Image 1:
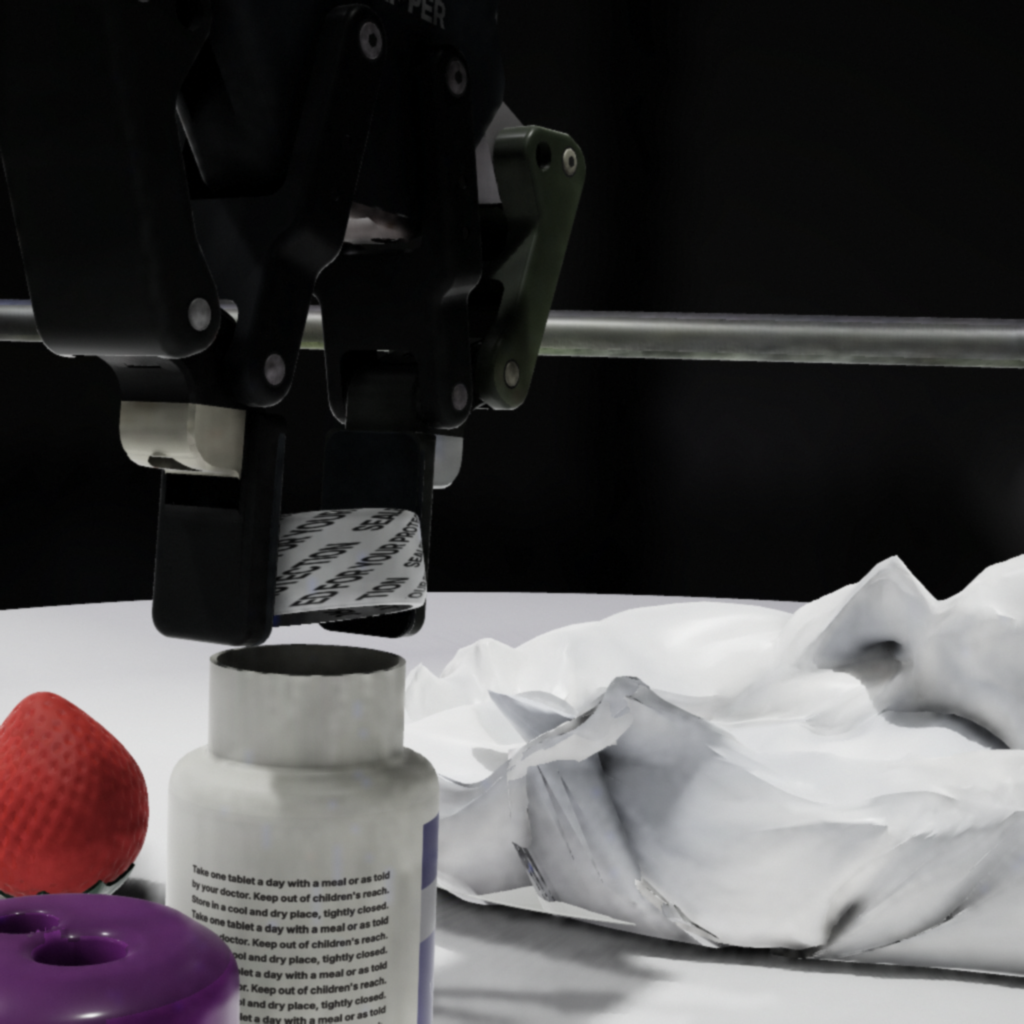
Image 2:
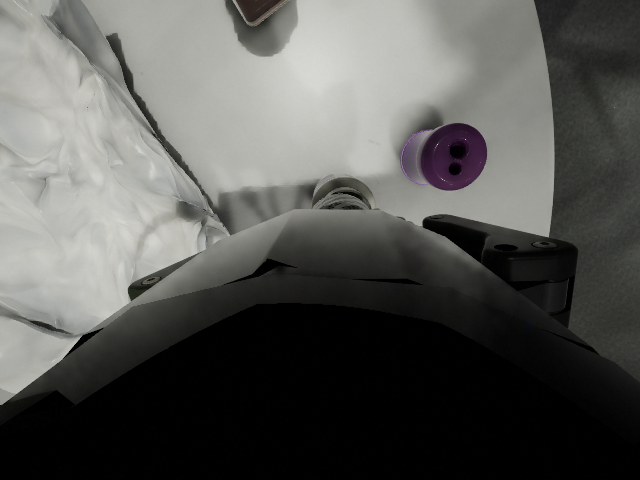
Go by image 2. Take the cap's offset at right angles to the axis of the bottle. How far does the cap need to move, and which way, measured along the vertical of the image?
3.1 mm toward the top

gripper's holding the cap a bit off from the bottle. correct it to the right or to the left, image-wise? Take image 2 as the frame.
to the right

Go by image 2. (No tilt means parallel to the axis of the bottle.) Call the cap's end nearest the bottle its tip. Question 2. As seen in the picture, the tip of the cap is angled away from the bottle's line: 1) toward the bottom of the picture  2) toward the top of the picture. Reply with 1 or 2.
2

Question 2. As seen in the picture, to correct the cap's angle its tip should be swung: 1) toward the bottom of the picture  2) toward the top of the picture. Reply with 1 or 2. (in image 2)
1

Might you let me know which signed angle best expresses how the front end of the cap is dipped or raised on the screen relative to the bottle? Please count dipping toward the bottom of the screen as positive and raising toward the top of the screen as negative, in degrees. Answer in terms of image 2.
-13°

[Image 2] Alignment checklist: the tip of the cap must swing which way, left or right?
left
